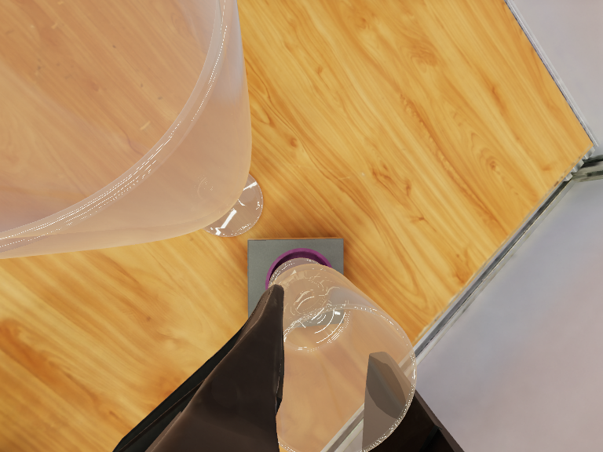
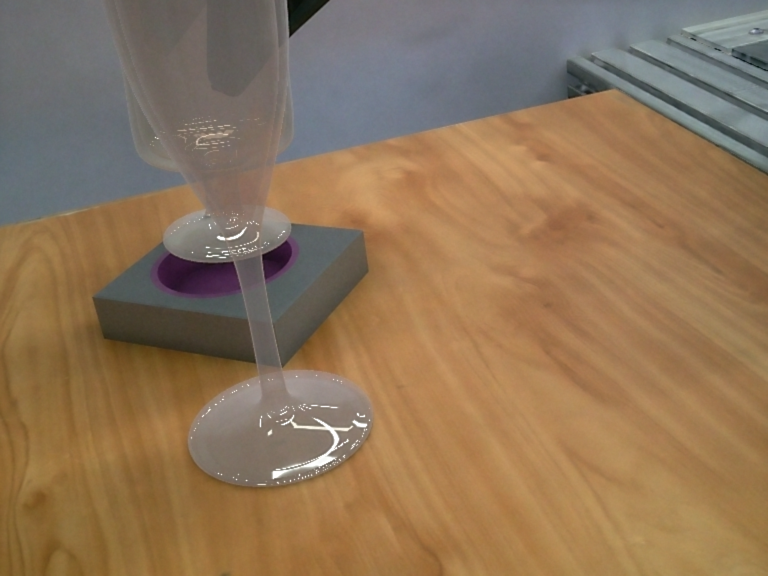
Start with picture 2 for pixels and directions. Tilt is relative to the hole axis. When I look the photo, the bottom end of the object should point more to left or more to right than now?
right
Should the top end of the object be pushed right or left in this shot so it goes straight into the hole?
Left.
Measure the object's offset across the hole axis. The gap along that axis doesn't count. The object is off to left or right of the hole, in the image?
Right
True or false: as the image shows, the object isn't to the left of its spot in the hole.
True
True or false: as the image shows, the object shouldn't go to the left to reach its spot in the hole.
False
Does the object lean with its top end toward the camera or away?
away
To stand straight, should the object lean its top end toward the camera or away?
toward
